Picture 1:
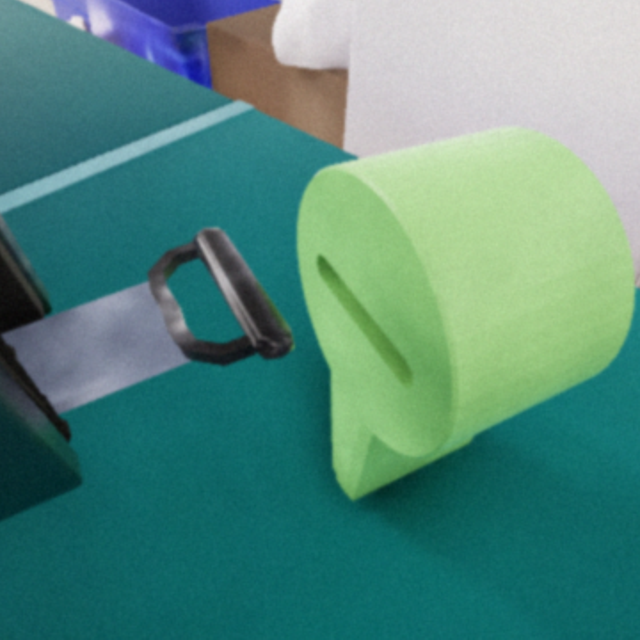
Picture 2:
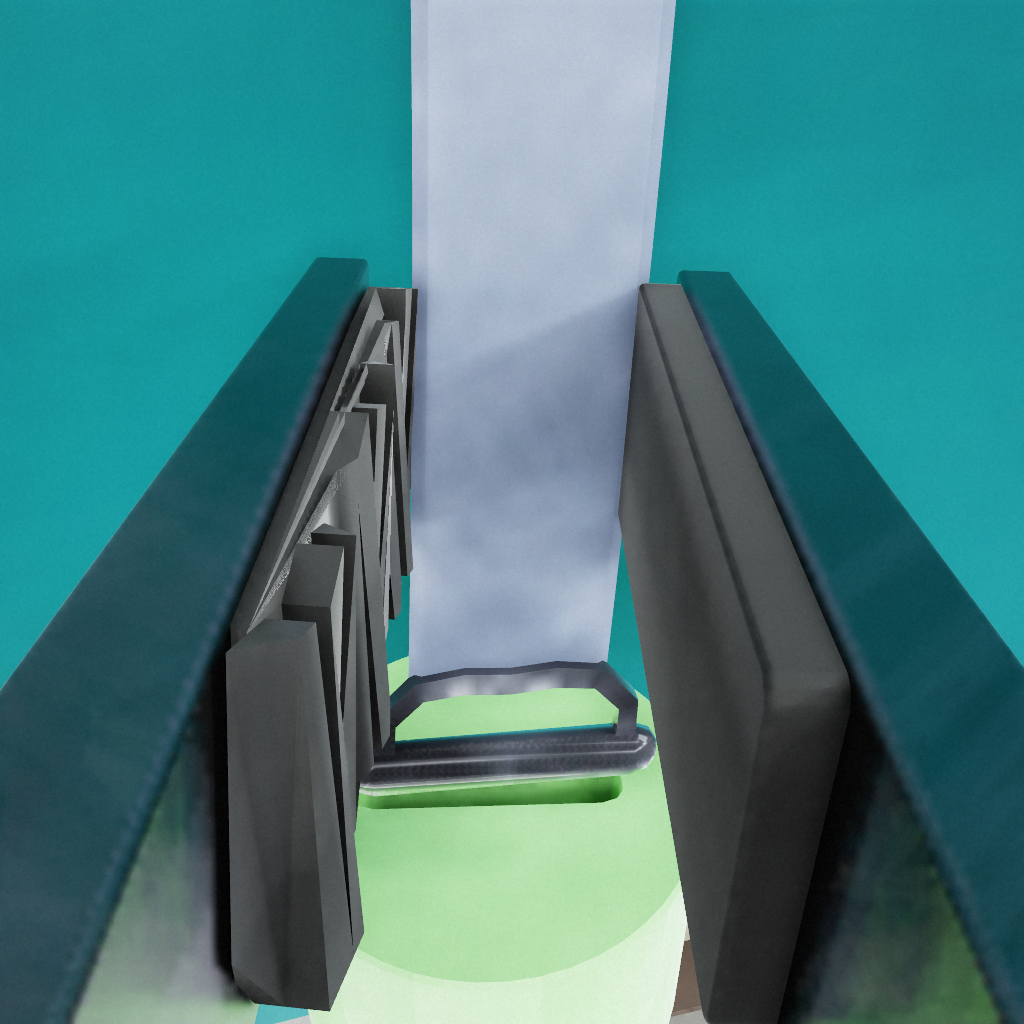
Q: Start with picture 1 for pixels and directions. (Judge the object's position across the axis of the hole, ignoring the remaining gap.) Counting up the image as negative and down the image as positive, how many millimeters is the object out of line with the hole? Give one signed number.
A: -9 mm
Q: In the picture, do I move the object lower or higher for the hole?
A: Move it lower in the picture.
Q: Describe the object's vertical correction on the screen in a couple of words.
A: Move it down
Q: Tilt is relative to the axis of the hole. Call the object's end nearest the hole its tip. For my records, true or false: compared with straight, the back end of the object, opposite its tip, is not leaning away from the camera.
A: False
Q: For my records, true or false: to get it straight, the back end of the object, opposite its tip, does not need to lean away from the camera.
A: True
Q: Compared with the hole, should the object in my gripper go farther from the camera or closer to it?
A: It should go farther from the camera.
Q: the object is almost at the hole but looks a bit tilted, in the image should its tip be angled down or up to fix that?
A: its tip should be angled down.
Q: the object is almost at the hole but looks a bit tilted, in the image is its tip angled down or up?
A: its tip is angled up.
